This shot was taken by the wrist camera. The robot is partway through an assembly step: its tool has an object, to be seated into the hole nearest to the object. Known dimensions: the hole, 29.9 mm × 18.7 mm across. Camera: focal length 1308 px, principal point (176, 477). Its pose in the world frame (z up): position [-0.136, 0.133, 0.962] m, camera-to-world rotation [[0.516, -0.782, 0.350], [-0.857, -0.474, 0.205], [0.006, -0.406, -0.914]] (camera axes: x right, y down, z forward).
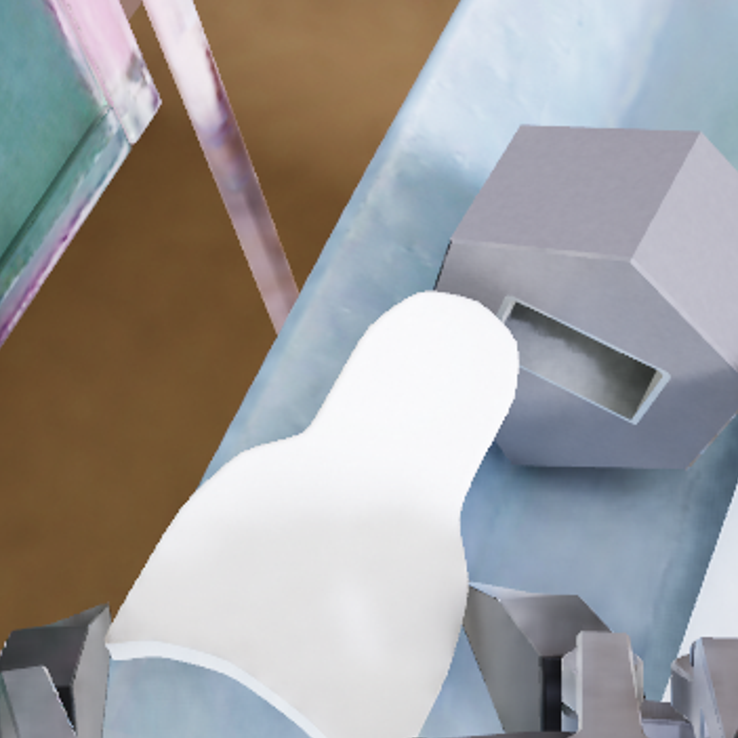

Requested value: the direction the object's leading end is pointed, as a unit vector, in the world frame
[0.99, -0.01, 0.14]
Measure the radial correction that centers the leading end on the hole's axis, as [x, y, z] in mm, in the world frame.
[0.0, -20.2, -1.4]
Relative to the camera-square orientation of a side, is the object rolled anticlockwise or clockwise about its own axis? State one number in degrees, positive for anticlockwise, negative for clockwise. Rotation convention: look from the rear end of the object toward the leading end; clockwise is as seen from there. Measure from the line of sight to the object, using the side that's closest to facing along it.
+4
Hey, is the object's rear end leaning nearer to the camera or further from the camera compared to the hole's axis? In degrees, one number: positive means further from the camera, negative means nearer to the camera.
+8
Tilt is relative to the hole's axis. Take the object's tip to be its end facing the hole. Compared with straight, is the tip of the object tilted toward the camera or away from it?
The tip is tilted 8° toward the camera.
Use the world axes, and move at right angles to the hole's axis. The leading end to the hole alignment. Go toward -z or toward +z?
-z
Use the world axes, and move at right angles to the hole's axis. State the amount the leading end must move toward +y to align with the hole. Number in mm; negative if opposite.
-20.2
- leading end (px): (469, 319)
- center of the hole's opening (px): (572, 360)
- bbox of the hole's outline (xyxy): [488, 298, 665, 420]
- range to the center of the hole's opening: 25.5 cm
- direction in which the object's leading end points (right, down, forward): [0.52, -0.83, 0.22]
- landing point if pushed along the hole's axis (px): (476, 308)
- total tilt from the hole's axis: 8°
